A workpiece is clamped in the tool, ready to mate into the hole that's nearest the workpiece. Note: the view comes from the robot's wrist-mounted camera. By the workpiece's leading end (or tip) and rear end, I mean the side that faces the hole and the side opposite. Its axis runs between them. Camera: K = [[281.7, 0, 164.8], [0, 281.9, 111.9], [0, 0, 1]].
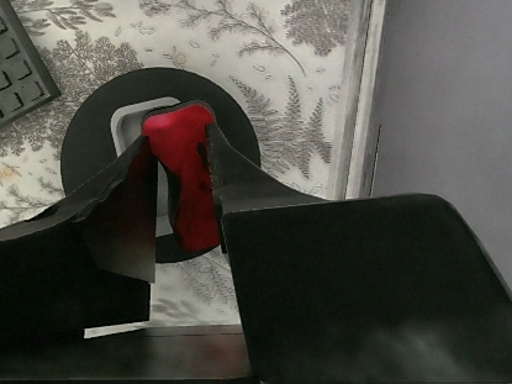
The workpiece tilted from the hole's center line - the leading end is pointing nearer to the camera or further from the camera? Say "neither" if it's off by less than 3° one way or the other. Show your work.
Leading end at [190, 165]
20 mm back along its center line: [192, 180]
If it were straight, that would be at [193, 177]
The difference has a component of 3.5 px further from the camera
At about 1.93 px/mm, that's 3.5 / 1.93 = 1.8 mm
Its rear end leans asin(1.8 / 20) = 5° that way, so its leading end points nearer to the camera
Answer: nearer
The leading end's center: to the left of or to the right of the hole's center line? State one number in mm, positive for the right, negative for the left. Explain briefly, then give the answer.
Leading end at [190, 165], hole at [159, 168]
Gap along the axis ≈ 15.1 mm
Pushed straight in, it lands at [188, 159]
Its miss has a component of 29.3 px to the right
Scale that way ≈ 1.59 px/mm
Offset = 29.3 / 1.59 = 18.4 mm
Answer: 18.4
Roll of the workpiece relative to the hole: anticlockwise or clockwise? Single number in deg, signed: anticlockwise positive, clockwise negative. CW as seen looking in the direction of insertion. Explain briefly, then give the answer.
Across its leading end, its midline runs from [155, 175] to [225, 156]
Matched to the hole, that would run from [155, 173] to [226, 158]
So it's rolled about 3° anticlockwise
Answer: 3
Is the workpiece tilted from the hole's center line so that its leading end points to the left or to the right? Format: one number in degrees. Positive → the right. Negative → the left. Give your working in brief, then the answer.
Leading end at [190, 165]
20 mm back along its center line: [192, 180]
If it were straight, that would be at [193, 177]
The difference has a component of 0.4 px to the left
At about 1.98 px/mm, that's 0.4 / 1.98 = 0.2 mm
Its rear end leans asin(0.2 / 20) = 1° that way, so its leading end points to the right
Answer: 1
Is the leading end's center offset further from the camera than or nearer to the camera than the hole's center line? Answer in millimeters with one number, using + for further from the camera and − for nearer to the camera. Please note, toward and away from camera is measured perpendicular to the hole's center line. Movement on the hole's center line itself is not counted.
-5.7
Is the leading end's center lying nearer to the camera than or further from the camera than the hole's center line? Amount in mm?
nearer, 5.7 mm
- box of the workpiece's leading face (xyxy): [142, 97, 236, 228]
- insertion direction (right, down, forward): [0.02, -0.09, 1.00]
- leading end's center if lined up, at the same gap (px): [158, 176]
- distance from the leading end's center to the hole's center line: 19.3 mm
